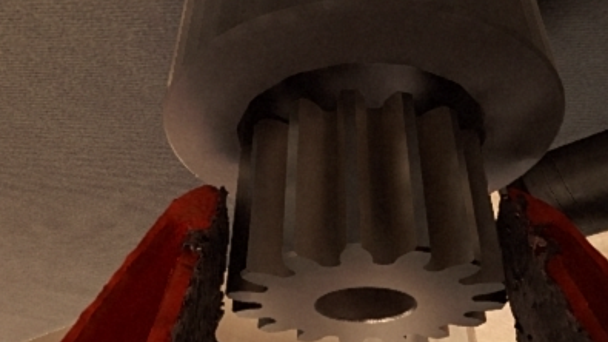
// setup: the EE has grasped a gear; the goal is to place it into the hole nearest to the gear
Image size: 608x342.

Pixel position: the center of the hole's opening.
[360, 141]
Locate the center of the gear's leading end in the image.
[359, 160]
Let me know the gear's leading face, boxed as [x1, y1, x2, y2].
[241, 86, 480, 215]
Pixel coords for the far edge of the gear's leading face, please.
[362, 215]
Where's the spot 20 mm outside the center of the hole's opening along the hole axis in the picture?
[365, 250]
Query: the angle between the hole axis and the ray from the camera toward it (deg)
58°
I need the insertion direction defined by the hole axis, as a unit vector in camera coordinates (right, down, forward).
[0.01, -0.78, 0.62]
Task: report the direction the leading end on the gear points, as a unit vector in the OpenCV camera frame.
[0.01, -0.76, 0.64]
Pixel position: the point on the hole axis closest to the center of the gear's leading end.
[361, 150]
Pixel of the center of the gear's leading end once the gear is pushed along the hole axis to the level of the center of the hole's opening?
[359, 151]
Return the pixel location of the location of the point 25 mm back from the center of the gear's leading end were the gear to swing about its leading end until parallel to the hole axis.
[365, 303]
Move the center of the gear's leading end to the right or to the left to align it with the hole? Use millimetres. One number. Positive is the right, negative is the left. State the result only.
+0.3
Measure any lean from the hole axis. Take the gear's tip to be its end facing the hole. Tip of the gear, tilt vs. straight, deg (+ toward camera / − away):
-2°
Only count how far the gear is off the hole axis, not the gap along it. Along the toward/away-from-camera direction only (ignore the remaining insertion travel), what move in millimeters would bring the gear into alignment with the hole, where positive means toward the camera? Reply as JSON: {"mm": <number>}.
{"mm": 3.4}
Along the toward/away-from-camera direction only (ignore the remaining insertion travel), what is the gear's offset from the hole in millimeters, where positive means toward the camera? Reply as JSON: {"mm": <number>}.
{"mm": -3.4}
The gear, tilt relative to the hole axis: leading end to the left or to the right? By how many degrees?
0°
